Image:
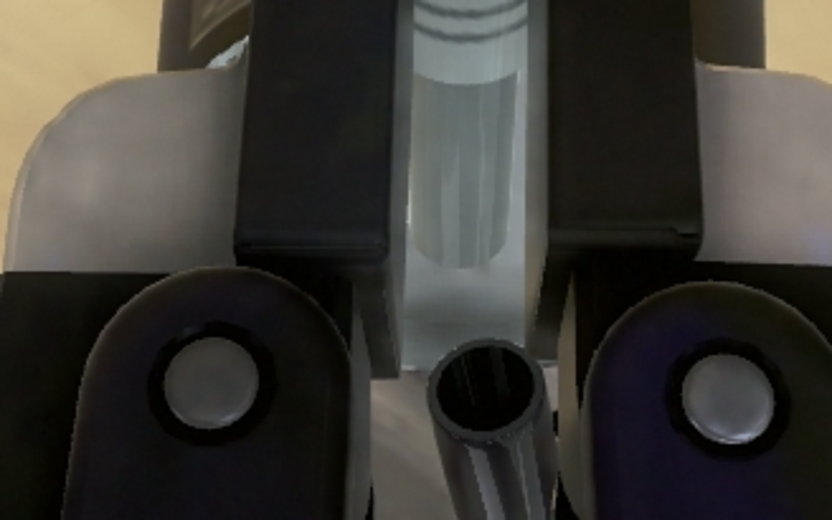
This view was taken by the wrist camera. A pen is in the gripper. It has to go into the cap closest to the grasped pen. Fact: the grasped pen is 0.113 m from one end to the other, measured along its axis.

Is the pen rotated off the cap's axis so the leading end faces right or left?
Left

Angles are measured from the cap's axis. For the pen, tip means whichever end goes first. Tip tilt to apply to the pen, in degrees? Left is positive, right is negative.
-8°

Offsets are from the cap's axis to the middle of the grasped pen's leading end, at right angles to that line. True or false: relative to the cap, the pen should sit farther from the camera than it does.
True

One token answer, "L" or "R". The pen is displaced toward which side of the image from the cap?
R

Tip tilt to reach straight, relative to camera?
5° toward the camera.

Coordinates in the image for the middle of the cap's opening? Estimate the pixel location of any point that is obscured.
(485, 387)

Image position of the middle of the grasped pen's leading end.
(459, 226)

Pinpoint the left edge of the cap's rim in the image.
(436, 398)

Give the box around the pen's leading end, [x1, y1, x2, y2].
[409, 186, 509, 268]

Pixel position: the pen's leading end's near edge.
(467, 268)

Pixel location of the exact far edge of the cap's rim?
(476, 346)

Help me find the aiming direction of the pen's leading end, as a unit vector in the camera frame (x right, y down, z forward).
[-0.02, 0.68, 0.74]

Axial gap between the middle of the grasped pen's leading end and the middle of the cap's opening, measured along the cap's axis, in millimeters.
31 mm

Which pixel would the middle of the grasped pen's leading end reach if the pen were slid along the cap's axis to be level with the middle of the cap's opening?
(498, 410)

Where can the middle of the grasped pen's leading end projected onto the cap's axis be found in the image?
(445, 202)
